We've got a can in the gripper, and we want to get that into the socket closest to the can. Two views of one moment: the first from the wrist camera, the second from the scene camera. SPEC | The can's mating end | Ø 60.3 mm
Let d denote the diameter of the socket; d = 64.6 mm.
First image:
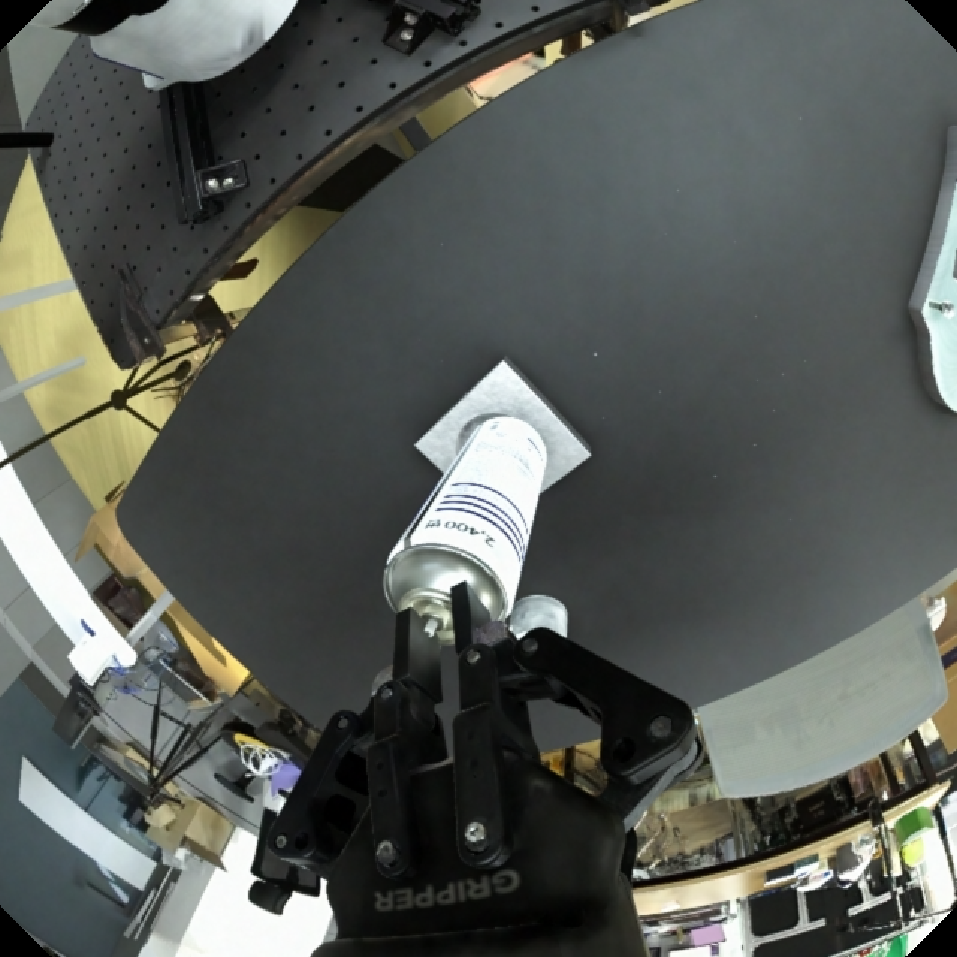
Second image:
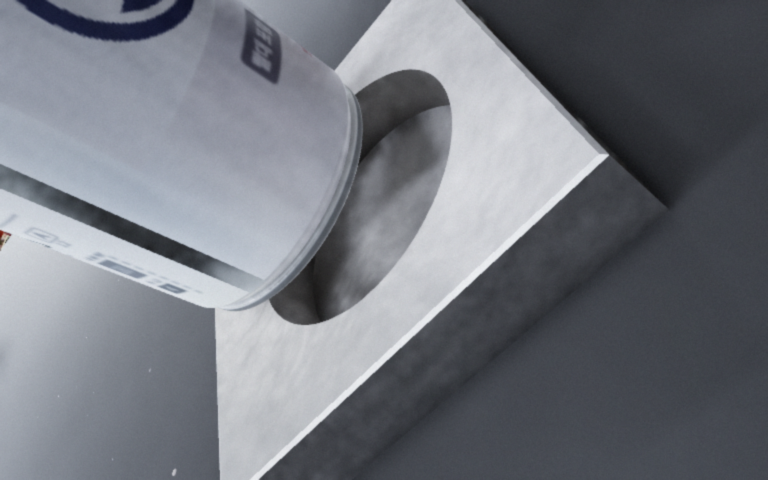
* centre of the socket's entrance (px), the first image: (495, 451)
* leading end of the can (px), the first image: (507, 452)
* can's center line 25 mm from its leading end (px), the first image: (501, 466)
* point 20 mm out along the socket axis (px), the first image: (491, 462)
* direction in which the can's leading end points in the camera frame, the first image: [0.22, -0.43, 0.87]
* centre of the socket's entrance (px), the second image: (346, 191)
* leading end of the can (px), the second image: (276, 192)
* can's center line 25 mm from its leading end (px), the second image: (179, 139)
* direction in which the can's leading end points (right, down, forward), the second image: [0.69, 0.39, 0.60]
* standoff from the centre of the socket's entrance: 0.0114 m
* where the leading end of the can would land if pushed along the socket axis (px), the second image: (314, 213)
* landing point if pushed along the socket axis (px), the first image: (508, 446)

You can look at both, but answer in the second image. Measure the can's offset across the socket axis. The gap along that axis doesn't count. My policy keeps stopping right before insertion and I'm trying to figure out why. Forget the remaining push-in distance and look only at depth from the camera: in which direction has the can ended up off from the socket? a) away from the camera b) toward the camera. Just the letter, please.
a

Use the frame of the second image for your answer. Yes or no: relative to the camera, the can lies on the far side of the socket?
Yes

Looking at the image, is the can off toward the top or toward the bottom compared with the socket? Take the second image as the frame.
It's off toward the bottom of the image.

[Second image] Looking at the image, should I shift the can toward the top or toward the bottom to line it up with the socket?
Shift it toward the top of the image.

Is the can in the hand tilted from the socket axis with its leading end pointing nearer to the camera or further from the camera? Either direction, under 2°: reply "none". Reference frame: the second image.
further

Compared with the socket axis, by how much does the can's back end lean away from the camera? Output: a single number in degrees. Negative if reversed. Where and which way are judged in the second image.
-4

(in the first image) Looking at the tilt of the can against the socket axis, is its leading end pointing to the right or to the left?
right

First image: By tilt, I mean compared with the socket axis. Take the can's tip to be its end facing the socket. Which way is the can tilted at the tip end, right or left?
Right

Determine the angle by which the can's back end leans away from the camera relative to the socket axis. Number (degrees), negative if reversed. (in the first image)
0

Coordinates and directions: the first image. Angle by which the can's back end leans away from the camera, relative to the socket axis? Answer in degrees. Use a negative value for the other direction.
0
